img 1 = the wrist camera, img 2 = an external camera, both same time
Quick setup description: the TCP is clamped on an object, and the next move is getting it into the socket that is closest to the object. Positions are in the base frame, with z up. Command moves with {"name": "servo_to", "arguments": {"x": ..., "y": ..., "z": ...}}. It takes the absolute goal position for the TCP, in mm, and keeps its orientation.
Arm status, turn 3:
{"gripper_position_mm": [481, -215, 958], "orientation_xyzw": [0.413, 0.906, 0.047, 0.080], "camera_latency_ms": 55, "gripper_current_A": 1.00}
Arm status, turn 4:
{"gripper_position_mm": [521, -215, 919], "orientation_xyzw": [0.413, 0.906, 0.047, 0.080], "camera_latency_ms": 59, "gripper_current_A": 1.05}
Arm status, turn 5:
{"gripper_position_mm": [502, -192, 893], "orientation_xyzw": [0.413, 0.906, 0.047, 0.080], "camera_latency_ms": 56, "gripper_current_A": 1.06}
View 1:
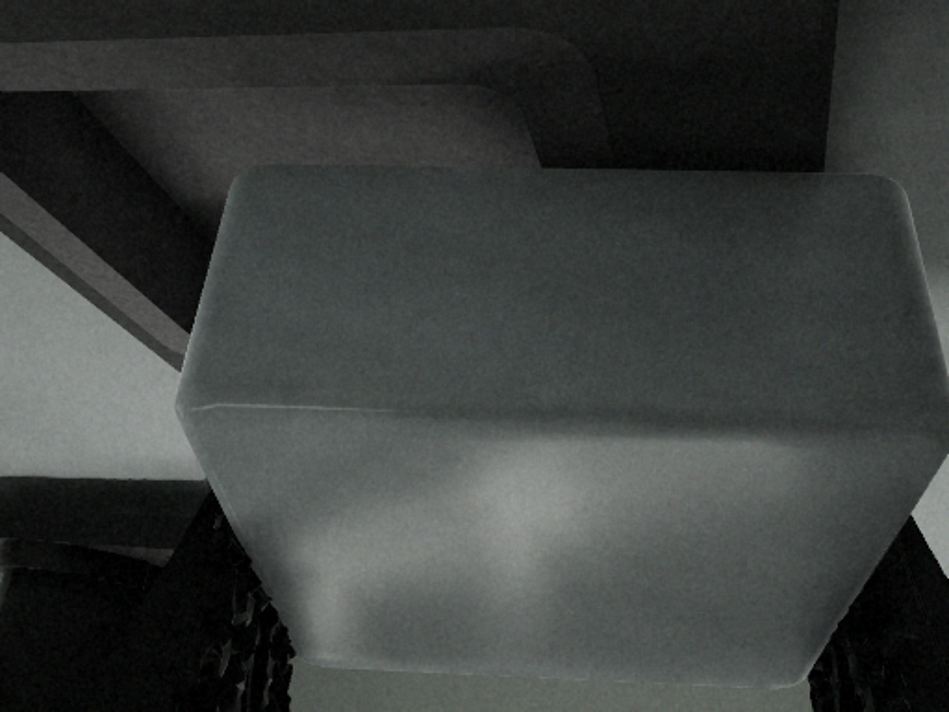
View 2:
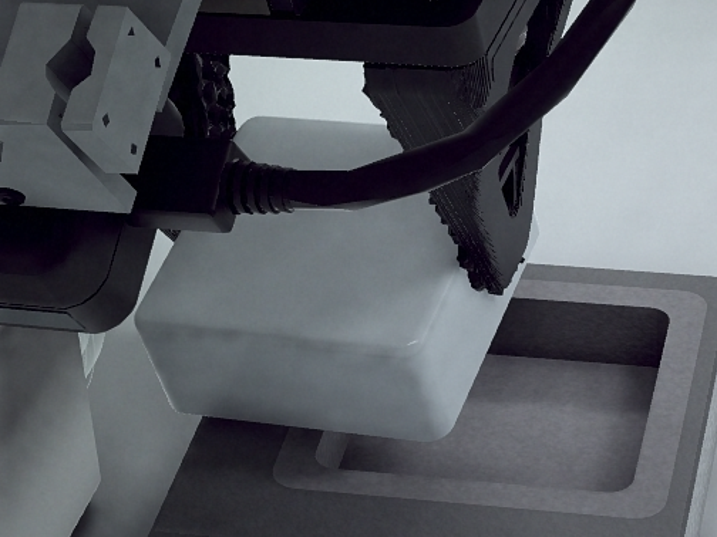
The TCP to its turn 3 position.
{"name": "servo_to", "arguments": {"x": 481, "y": -215, "z": 958}}
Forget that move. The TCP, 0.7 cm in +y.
{"name": "servo_to", "arguments": {"x": 502, "y": -185, "z": 893}}
